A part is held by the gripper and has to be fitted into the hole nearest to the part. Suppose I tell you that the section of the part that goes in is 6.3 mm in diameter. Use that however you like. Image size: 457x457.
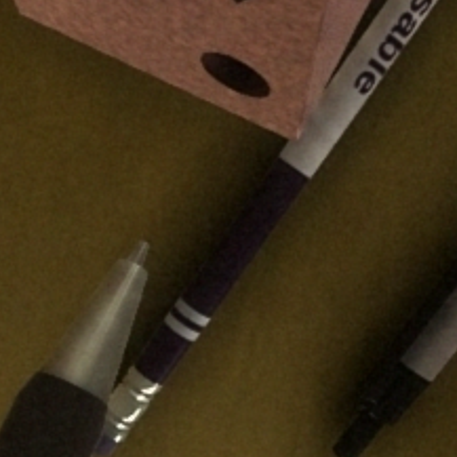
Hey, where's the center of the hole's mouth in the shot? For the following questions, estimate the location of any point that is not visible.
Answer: (235, 75)

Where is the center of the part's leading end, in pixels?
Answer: (144, 243)

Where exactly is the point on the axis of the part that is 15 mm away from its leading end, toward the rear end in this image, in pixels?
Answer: (87, 360)

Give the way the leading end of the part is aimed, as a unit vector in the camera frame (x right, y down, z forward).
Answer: [0.41, -0.87, 0.27]

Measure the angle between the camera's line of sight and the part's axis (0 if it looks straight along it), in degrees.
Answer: 71

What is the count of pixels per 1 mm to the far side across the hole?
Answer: 3.1

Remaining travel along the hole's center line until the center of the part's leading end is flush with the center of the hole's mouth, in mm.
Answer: 23 mm

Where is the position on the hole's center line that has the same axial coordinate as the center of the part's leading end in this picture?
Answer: (144, 247)

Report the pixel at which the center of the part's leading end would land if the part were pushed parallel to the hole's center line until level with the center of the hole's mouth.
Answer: (238, 67)

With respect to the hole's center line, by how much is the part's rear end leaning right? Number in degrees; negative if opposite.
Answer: 2

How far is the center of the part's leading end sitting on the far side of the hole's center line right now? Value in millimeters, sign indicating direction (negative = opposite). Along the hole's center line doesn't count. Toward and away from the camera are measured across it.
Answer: -3

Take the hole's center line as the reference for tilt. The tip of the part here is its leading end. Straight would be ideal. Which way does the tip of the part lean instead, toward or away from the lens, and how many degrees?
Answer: Away from the lens, 9°

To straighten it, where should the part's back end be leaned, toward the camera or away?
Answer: It should be leaned away from the camera.
